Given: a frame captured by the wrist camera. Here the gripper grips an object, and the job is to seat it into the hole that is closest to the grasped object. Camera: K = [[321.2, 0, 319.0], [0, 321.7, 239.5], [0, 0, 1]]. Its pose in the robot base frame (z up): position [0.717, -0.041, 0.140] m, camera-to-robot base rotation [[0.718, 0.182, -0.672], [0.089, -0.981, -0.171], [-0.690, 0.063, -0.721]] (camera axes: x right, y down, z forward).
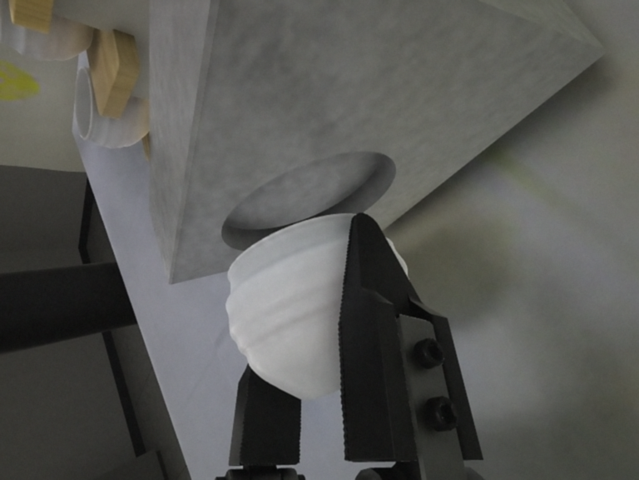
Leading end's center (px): (302, 253)
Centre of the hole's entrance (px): (312, 210)
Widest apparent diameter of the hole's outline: 188 px
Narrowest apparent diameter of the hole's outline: 73 px
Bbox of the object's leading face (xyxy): [227, 211, 371, 285]
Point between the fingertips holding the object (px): (314, 259)
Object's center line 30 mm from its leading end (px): (333, 334)
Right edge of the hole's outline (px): (395, 176)
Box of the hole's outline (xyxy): [222, 151, 395, 251]
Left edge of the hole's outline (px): (228, 245)
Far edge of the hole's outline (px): (319, 236)
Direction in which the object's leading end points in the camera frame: [-0.36, -0.86, 0.36]
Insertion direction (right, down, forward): [-0.38, -0.88, 0.28]
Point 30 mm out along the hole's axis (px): (346, 290)
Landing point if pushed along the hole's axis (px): (291, 226)
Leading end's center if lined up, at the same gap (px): (324, 238)
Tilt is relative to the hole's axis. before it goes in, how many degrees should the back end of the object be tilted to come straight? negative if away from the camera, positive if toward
-4°
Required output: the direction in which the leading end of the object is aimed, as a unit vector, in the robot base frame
[-0.65, 0.75, -0.07]
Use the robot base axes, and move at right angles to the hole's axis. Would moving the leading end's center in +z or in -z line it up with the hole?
-z
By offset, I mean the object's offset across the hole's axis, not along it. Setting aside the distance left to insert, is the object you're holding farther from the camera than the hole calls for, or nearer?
Farther
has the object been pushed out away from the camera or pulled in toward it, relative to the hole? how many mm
pushed out away from the camera, 6.6 mm
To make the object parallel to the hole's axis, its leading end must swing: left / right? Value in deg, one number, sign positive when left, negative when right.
+1
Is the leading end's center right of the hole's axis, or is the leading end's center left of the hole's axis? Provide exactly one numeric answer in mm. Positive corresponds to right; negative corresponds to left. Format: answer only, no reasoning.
-9.0
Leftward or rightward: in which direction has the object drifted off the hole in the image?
Leftward
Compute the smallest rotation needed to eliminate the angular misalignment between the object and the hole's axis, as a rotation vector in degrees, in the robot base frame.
[3, 2, -3]
